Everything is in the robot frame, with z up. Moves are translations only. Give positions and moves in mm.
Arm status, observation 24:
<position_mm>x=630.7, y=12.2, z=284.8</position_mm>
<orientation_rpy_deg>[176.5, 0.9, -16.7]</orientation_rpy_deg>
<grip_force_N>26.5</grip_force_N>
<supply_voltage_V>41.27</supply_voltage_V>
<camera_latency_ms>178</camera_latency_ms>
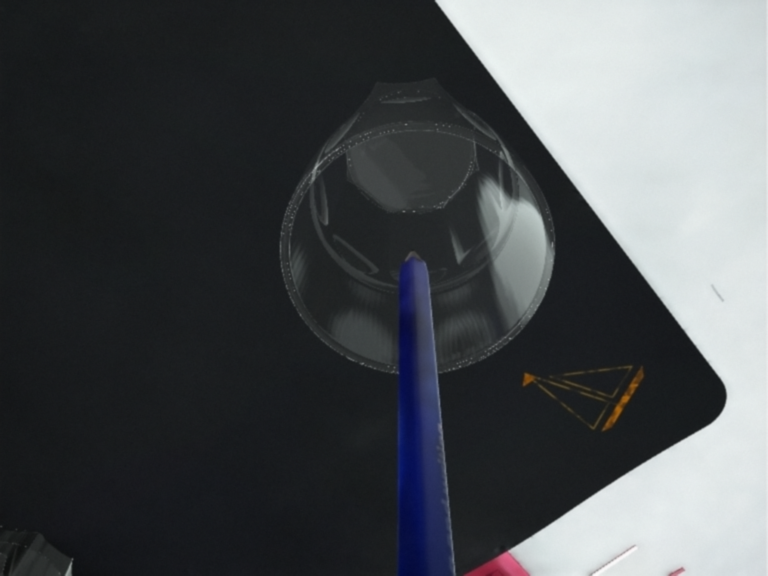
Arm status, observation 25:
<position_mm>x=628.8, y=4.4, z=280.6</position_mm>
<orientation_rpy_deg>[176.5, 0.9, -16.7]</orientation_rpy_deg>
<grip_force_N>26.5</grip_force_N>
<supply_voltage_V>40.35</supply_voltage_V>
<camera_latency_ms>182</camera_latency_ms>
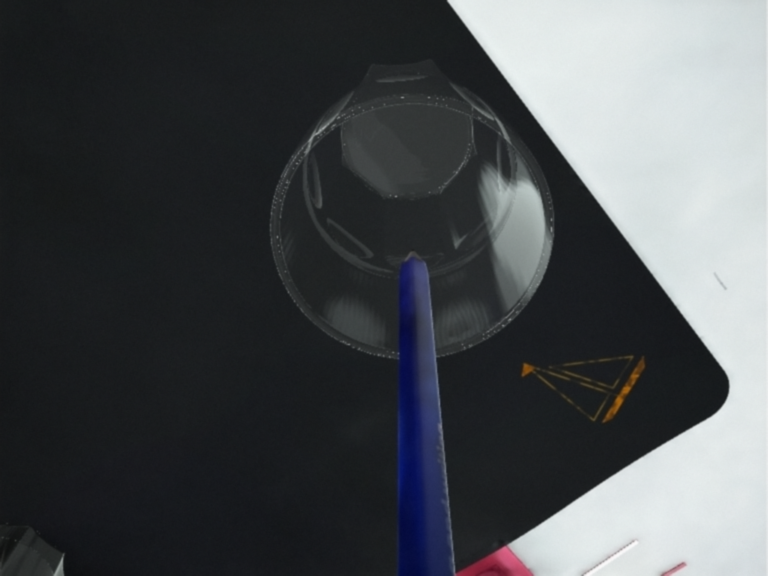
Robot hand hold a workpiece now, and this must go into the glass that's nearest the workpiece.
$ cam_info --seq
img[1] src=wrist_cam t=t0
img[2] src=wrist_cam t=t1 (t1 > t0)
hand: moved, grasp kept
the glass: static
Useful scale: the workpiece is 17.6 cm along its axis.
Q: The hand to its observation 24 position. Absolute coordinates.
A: x=630.7, y=12.2, z=284.8
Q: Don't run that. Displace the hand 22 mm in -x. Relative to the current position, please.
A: x=-22.0, y=0.0, z=0.0
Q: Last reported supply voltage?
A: 40.35 V
